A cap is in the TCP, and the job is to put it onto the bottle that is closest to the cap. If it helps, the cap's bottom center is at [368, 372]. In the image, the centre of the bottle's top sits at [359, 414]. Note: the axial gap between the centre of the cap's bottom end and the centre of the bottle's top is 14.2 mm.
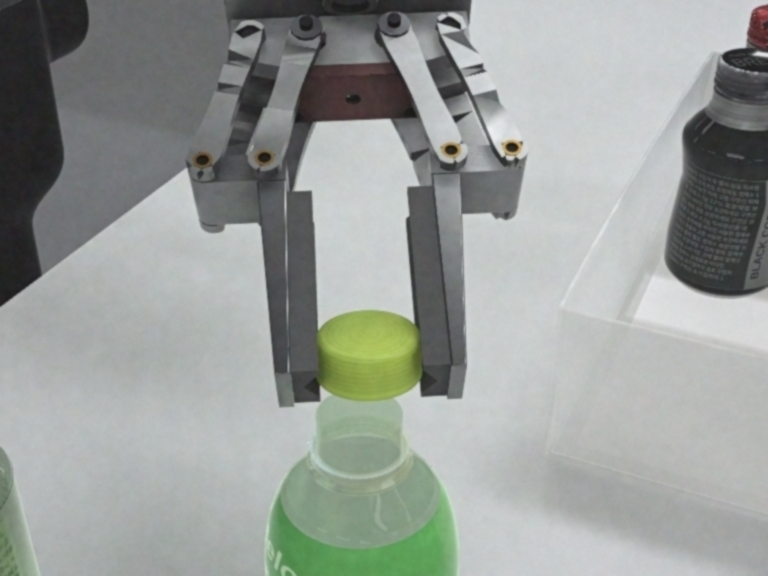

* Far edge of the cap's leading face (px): [368, 345]
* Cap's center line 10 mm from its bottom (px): [368, 342]
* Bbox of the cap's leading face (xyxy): [315, 345, 422, 401]
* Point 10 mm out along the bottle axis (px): [358, 387]
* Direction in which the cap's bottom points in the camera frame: [0.01, 0.89, 0.47]
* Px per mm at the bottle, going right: 3.4
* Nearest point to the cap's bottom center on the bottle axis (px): [358, 376]
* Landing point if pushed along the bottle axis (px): [369, 410]

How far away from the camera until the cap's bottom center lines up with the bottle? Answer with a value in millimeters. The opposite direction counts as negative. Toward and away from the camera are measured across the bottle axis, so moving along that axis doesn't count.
-2

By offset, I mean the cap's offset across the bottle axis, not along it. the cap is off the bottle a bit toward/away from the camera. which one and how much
away, 2 mm

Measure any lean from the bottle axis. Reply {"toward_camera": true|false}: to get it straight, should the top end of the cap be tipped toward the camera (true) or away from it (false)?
{"toward_camera": true}

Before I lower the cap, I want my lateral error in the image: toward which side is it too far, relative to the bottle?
The right.

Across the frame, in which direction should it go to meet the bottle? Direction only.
left
